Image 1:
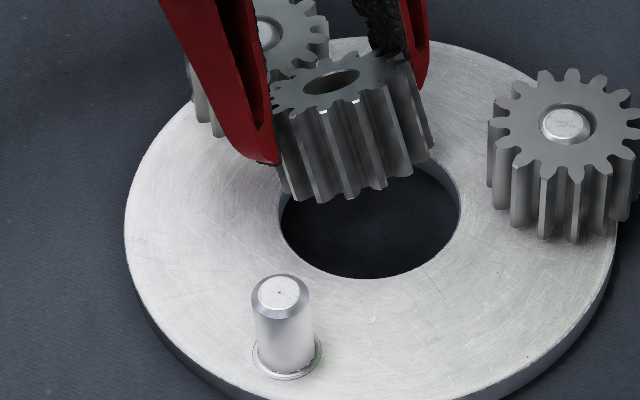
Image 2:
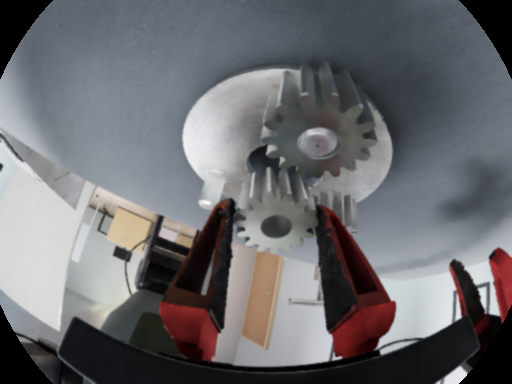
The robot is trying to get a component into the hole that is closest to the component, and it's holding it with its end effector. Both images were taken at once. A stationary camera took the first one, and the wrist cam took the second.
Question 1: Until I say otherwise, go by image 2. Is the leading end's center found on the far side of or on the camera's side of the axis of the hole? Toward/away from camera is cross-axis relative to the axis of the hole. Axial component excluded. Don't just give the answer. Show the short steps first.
Image 2: leading end at (274, 198), hole at (284, 171)
Image 1: leading end at (358, 166), hole at (368, 206)
Let g be the gap along the axis, d the offset away from image 2's camera, and s the offset to the right in image 2
s ≈ -3.7 mm
In image 2 it looks 17.0 mm out along the axis: 0.81 g + 0.59 d + 0.01 s = 17.0
In image 1 it looks 10.9 mm out along the axis: 0.65 g - 0.55 d + 0.53 s = 10.9
Solving: g = 20.5 mm, d = 0.8 mm
Final answer: Far side
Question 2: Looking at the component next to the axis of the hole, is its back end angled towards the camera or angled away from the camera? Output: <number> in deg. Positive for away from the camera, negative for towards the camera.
-28
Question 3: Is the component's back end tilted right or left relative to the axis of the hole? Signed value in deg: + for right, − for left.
7
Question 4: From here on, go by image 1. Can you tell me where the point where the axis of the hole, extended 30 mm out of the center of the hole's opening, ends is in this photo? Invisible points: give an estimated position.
(364, 133)
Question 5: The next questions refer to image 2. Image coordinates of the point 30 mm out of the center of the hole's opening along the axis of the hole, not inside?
(279, 213)
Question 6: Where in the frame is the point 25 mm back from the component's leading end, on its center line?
(276, 227)
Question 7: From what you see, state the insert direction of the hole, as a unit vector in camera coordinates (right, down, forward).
[0.18, -0.86, 0.48]
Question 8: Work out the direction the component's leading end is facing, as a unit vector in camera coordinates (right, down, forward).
[0.04, -0.54, 0.84]
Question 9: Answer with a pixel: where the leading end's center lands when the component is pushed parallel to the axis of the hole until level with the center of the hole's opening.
(278, 171)
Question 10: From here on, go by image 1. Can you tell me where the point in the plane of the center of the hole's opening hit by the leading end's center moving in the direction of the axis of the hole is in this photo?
(361, 215)
